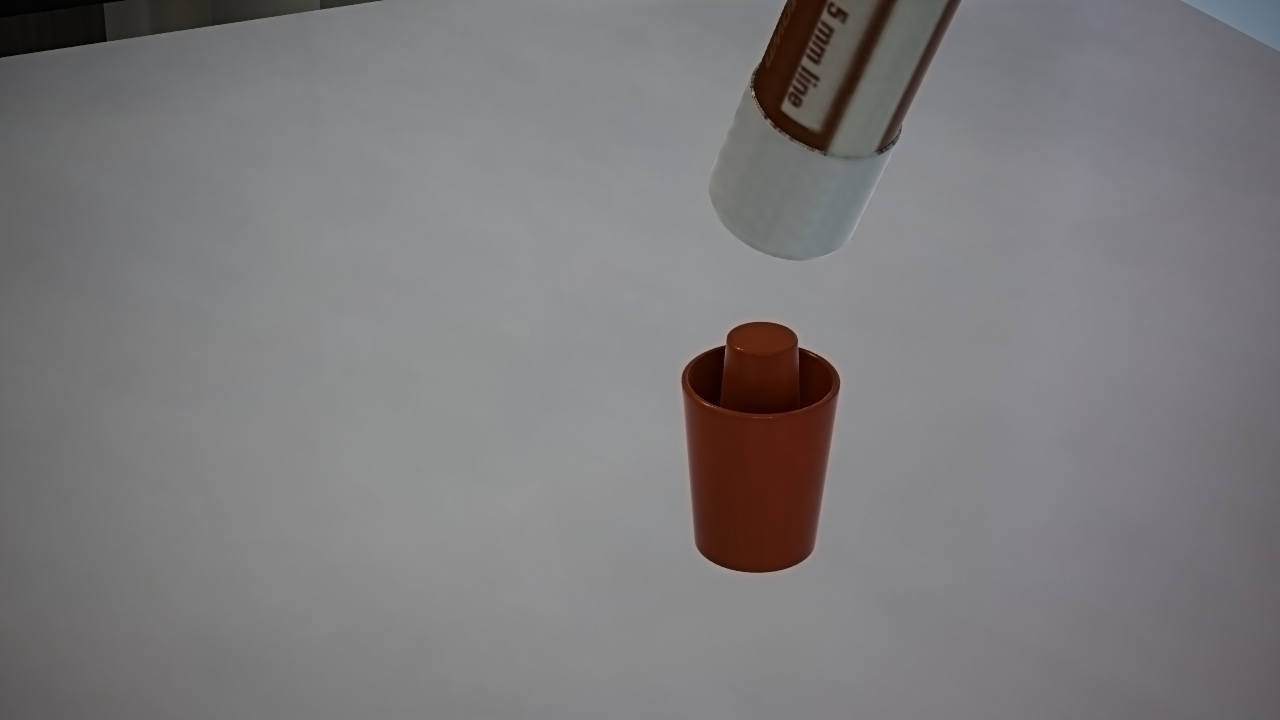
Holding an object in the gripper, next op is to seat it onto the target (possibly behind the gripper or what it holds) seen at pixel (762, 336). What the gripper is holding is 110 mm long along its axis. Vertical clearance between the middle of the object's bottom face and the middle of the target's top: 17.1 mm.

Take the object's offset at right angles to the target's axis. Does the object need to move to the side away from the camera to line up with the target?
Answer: Yes
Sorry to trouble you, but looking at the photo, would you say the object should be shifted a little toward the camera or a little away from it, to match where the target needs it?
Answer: away
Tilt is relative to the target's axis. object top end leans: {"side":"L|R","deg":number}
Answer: {"side":"R","deg":17}
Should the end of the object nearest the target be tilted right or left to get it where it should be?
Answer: right
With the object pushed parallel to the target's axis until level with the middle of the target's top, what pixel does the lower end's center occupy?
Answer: [774, 340]
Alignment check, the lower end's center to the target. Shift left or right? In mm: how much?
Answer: 1 mm left
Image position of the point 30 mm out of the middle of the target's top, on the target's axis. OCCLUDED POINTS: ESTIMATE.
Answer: [769, 100]
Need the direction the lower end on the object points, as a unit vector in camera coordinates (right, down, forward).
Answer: [-0.28, 0.66, 0.70]
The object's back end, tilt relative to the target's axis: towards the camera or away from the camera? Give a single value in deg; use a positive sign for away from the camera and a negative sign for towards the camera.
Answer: -18
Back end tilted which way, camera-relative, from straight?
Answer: Toward the camera.
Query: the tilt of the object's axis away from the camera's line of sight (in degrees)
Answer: 50
